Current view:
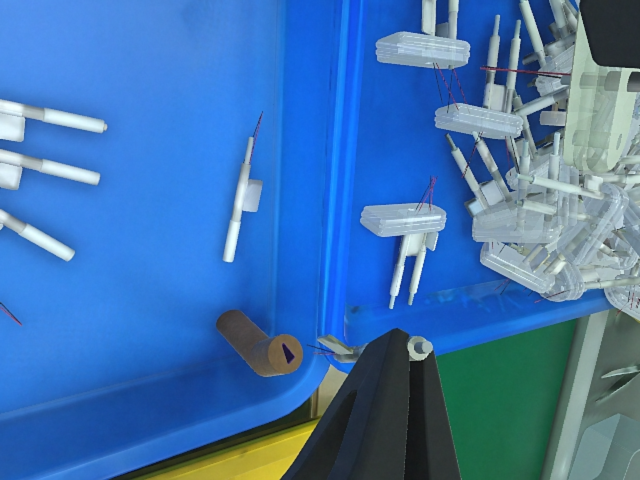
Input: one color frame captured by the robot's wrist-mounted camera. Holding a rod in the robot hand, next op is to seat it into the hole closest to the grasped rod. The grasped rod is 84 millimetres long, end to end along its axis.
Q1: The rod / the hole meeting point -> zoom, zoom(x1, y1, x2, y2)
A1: zoom(250, 270, 380, 400)
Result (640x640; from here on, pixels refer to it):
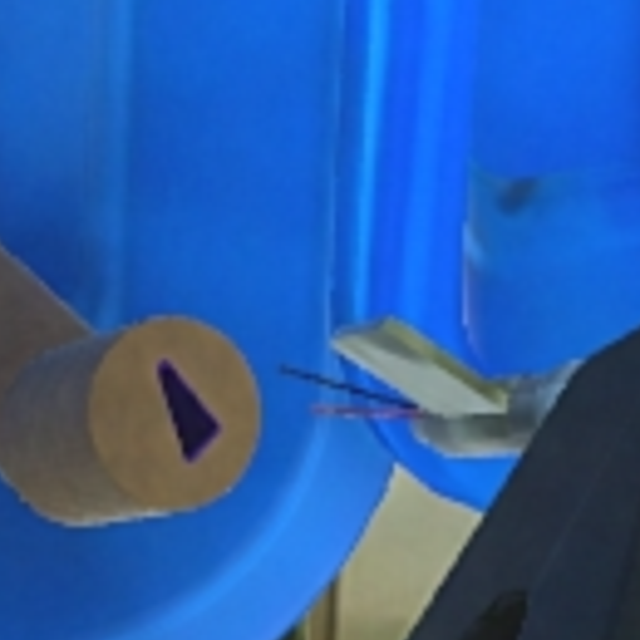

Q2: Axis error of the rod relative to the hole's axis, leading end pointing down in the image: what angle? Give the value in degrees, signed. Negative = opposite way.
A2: -1

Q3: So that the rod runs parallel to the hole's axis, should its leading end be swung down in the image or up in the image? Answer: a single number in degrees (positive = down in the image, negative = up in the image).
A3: 1

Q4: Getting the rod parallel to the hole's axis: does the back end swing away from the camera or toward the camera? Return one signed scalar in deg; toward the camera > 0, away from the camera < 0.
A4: -13

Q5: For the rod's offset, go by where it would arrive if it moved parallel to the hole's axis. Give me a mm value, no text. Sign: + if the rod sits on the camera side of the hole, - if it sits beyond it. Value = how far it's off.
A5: 2.9
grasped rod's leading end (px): (295, 389)
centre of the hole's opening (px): (177, 411)
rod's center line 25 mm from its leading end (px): (398, 372)
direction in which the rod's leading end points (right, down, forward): [-0.28, 0.26, 0.92]
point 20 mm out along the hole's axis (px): (286, 386)
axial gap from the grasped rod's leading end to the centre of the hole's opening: 26.7 mm
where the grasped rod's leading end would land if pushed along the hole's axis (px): (146, 423)
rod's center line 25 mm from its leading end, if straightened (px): (473, 349)
